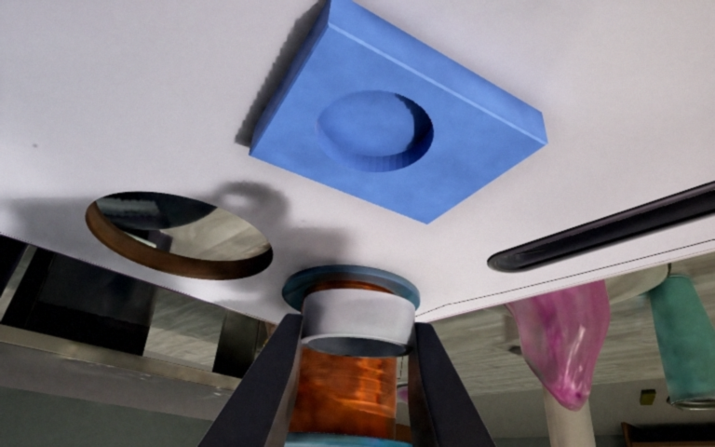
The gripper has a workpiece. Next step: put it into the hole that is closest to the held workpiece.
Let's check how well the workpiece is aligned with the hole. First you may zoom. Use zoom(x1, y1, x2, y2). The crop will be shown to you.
zoom(170, 0, 550, 380)
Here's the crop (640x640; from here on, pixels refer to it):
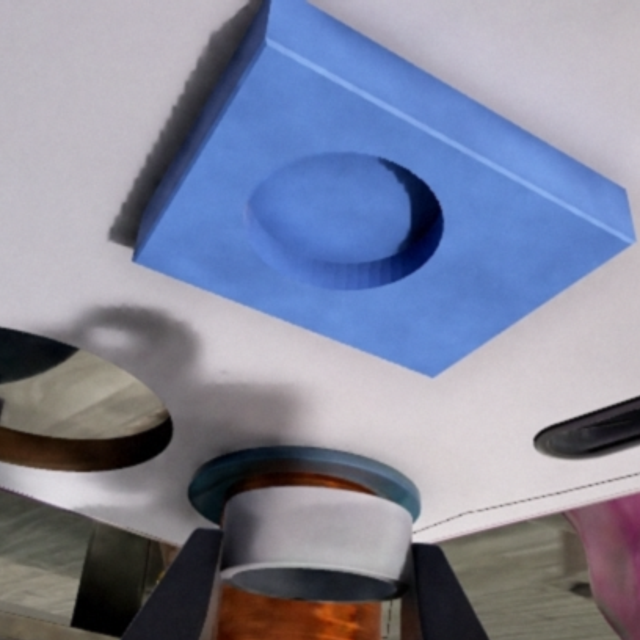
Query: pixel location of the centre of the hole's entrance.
(342, 228)
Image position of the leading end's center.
(318, 514)
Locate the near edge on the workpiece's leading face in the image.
(320, 486)
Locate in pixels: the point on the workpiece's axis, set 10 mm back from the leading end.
(313, 584)
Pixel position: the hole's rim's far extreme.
(338, 290)
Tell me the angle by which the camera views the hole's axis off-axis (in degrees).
47.7 deg
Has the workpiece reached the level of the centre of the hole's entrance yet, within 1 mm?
No
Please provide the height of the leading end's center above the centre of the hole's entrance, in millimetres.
42 mm
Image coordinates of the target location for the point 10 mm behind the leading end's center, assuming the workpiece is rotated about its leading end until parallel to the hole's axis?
(314, 582)
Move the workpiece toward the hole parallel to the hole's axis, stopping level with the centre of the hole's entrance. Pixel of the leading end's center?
(333, 288)
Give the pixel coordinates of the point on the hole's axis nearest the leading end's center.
(327, 472)
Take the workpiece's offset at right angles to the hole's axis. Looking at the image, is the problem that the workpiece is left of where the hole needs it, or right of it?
It's left of it.
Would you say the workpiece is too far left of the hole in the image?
Yes
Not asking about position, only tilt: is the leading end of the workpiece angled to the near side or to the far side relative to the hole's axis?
Near side
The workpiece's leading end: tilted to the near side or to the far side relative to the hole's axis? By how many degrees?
Near side, 5.3 deg
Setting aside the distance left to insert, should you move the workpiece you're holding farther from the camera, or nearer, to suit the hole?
Nearer
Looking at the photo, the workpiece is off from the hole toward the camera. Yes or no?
No
